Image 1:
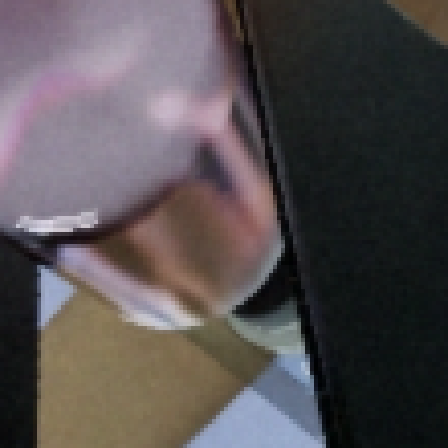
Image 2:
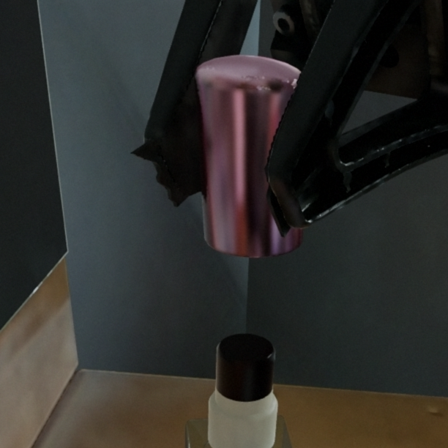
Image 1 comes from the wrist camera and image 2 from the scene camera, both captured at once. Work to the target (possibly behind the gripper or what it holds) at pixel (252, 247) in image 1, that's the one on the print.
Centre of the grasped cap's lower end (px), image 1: [181, 197]
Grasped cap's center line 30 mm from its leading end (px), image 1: [72, 64]
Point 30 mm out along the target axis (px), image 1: [175, 183]
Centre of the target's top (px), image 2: [246, 346]
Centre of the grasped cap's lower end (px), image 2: [254, 238]
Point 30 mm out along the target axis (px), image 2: [252, 213]
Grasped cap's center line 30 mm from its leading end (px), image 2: [251, 71]
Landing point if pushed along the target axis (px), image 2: [249, 348]
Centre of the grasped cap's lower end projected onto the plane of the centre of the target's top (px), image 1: [244, 247]
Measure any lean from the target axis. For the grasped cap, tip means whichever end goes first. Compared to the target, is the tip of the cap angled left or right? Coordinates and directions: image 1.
Left.
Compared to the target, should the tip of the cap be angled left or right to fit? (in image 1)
Right.
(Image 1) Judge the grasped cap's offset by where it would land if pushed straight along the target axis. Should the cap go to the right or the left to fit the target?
It should go to the right.
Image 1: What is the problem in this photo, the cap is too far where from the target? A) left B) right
A
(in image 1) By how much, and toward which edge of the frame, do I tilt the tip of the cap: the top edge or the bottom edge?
3° toward the top edge
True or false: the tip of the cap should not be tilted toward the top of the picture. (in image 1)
False
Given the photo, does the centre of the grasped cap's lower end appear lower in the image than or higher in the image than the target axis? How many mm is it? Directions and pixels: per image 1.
0.0 mm
